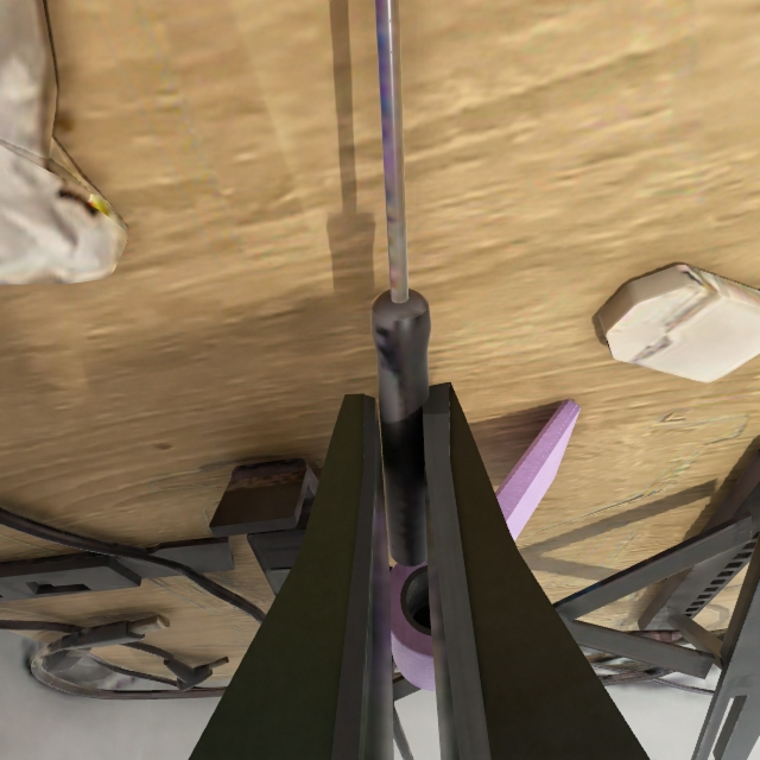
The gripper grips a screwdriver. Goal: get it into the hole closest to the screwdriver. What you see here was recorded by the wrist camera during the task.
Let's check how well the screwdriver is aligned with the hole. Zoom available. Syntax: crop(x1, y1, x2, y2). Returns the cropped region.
crop(260, 440, 540, 720)
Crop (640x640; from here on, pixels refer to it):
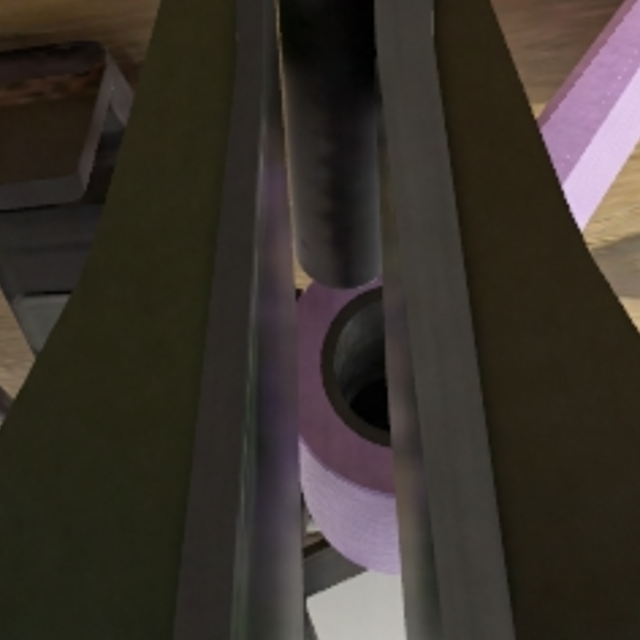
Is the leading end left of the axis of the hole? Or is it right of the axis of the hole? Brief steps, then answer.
Leading end at (343, 252), hole at (400, 363)
Gap along the axis ≈ 14.6 mm
Pushed straight in, it lands at (347, 308)
Its miss has a component of 51.8 px left
Scale that way ≈ 10.88 px/mm
Offset = 51.8 / 10.88 = 4.8 mm
Answer: left
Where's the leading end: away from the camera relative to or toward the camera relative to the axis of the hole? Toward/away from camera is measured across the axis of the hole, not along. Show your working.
Leading end at (343, 252), hole at (400, 363)
Gap along the axis ≈ 14.6 mm
Pushed straight in, it lands at (347, 308)
Its miss has a component of 55.0 px away from the camera
Scale that way ≈ 11.06 px/mm
Offset = 55.0 / 11.06 = 5.0 mm
Answer: away
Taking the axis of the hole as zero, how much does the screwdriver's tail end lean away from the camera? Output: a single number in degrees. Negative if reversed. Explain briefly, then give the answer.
If it were straight, the screwdriver would be seen about 20° from end-on
It's seen about 33° from end-on
Its tail end leans 33 - 20 = 13° away from the camera, so its leading end points toward the camera
Answer: 13
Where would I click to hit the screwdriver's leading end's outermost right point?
(392, 252)
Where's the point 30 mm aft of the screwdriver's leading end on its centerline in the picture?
(334, 10)
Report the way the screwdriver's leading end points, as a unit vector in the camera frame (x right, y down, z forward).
[0.06, 0.75, 0.66]
